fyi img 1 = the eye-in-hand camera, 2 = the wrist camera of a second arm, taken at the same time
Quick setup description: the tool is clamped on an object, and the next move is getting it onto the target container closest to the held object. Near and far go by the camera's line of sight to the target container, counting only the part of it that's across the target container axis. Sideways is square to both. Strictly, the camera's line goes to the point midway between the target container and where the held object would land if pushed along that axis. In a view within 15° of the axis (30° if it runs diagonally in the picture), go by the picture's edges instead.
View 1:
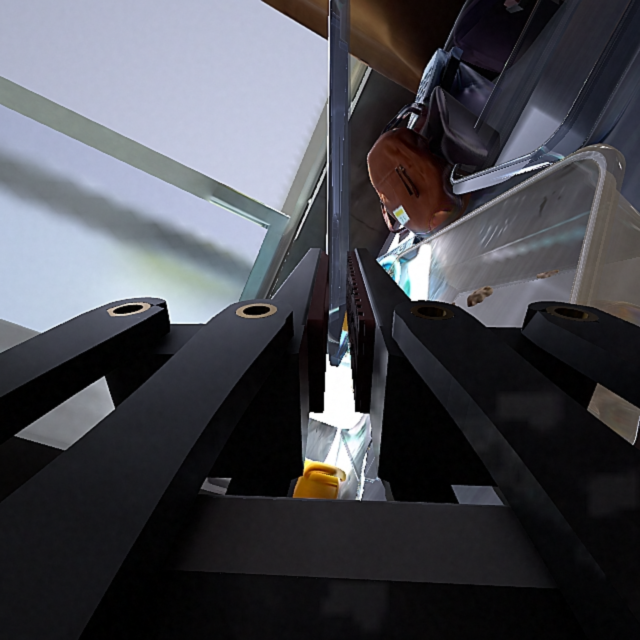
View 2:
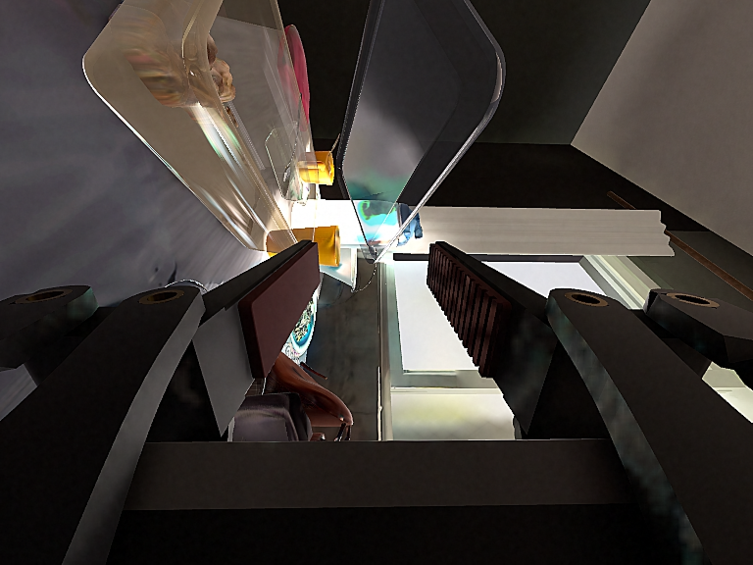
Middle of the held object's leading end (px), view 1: (342, 246)
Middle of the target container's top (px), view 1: (429, 309)
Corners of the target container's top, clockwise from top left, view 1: (392, 257), (627, 119), (543, 474), (345, 390)
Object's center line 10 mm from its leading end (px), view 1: (330, 246)
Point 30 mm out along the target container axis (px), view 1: (399, 296)
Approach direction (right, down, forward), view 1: [0.90, 0.38, 0.19]
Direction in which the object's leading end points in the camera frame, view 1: [1.00, 0.01, -0.05]
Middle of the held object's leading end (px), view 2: (376, 146)
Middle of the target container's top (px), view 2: (291, 148)
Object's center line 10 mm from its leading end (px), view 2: (384, 147)
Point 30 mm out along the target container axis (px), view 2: (318, 149)
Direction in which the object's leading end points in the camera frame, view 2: [-0.89, 0.20, -0.41]
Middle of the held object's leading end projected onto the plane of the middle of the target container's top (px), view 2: (285, 144)
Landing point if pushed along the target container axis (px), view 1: (443, 294)

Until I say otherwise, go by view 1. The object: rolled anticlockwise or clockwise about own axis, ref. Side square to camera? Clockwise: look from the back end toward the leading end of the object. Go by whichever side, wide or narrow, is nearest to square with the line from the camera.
Anticlockwise

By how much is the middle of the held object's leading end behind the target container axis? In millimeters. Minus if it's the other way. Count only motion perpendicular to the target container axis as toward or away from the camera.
-8.9

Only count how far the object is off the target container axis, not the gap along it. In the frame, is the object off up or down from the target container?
up

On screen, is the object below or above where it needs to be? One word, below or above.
above

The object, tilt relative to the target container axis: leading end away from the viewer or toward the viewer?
Toward

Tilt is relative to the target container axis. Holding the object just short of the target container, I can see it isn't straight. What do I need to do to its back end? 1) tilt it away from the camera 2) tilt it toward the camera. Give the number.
2

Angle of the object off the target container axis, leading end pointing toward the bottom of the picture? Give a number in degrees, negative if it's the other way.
-25

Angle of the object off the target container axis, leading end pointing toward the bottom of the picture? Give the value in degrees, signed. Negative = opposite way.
-25

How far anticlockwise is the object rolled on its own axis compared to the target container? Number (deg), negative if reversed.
+3

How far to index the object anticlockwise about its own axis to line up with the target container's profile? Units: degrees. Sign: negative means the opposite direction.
-3
